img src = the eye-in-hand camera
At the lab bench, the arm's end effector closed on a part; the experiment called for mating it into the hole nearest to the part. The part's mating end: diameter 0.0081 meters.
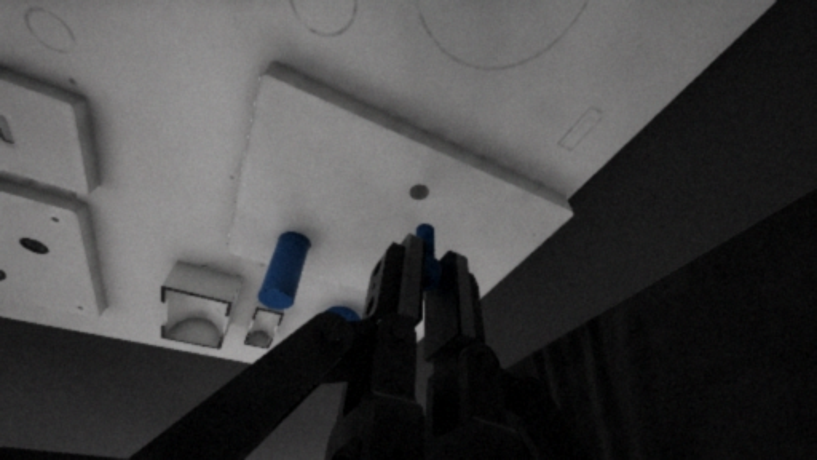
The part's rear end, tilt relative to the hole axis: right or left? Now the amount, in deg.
Can't tell exactly from this view: somewhere between 20° left and 9° right. I'd look again from closer, or from another side.
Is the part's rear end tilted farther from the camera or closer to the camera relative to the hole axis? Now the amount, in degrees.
Unclear from this view: somewhere between 23° closer and 12° farther. A closer look or another angle would help.
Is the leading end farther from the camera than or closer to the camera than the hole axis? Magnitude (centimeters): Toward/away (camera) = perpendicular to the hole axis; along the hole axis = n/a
0.64 cm farther
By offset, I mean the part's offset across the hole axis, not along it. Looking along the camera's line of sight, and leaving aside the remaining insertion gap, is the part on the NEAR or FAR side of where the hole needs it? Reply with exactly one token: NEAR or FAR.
FAR
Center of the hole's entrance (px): [419, 192]
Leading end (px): [425, 229]
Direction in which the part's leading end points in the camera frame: [0.04, -0.70, 0.71]
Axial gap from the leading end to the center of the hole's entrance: 1.81 cm
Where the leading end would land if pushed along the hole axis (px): [423, 202]
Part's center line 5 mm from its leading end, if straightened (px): [425, 237]
